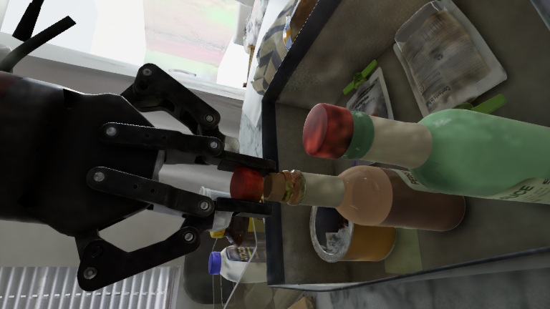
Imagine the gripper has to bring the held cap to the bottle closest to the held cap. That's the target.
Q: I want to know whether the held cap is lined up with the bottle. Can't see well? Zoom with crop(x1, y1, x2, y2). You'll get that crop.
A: crop(210, 150, 310, 250)
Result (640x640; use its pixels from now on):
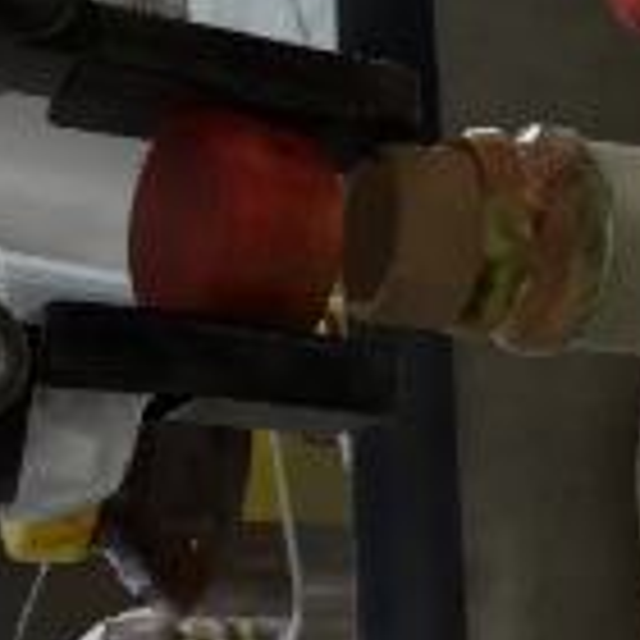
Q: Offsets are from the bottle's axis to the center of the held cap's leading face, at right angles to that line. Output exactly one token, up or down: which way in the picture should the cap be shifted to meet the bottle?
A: up
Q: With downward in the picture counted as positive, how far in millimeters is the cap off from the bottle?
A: +2.6 mm
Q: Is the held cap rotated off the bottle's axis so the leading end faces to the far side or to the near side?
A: far side
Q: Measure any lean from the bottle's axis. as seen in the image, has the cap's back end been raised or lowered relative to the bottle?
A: it's been raised.
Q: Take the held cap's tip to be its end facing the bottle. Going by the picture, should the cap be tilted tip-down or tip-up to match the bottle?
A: tip-up
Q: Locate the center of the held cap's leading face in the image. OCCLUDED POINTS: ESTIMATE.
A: (283, 245)
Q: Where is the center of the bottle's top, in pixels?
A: (367, 230)
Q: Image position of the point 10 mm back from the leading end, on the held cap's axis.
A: (203, 229)
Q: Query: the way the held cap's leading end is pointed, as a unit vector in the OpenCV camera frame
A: [0.81, 0.23, 0.54]
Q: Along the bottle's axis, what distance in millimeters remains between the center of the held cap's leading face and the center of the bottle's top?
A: 9.8 mm
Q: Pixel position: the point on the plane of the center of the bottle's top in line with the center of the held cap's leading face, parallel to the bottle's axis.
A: (366, 253)
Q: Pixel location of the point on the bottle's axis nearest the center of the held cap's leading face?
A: (284, 221)
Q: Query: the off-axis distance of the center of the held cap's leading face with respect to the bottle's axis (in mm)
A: 2.6 mm
